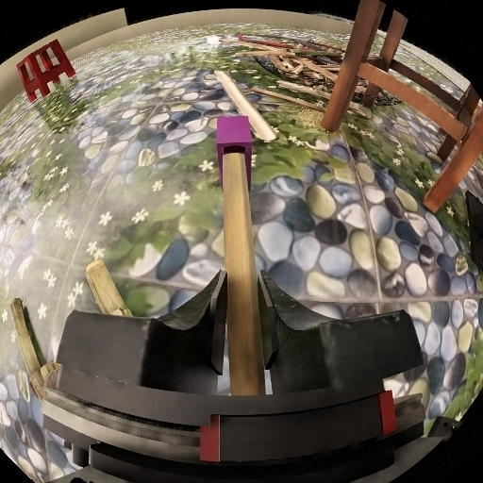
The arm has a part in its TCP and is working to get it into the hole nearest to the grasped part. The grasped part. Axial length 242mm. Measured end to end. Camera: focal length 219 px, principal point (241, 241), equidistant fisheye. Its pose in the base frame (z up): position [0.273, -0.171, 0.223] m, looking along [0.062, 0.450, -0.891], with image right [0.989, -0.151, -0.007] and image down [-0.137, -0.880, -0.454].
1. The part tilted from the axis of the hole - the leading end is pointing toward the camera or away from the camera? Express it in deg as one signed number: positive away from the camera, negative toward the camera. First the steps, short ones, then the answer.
Leading end at (233, 155)
50 mm back along its center line: (235, 192)
If it were straight, that would be at (235, 192)
The difference has a component of 0.2 px toward the camera
At about 0.73 px/mm, that's 0.2 / 0.73 = 0.3 mm
Its rear end leans asin(0.3 / 50) = 0° that way
Answer: 0

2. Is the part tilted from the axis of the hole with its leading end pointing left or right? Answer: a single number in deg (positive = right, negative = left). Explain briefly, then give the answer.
Leading end at (233, 155)
50 mm back along its center line: (235, 192)
If it were straight, that would be at (235, 192)
The difference has a component of 0.2 px right
At about 1.16 px/mm, that's 0.2 / 1.16 = 0.2 mm
Its rear end leans asin(0.2 / 50) = 0° that way
Answer: 0

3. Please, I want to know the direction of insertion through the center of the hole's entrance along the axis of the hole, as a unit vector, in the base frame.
[0.10, 1.00, 0.00]

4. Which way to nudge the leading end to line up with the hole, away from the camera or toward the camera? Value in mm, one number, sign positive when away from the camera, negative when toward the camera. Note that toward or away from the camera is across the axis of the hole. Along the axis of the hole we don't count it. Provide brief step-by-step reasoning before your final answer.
Leading end at (233, 155), hole at (234, 148)
Gap along the axis ≈ 15.7 mm
Pushed straight in, it lands at (233, 146)
Its miss has a component of 2.7 px toward the camera
Scale that way ≈ 0.72 px/mm
Offset = 2.7 / 0.72 = 3.8 mm
Answer: 3.8

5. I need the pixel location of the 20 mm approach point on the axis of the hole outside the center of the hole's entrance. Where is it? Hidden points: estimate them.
(234, 161)
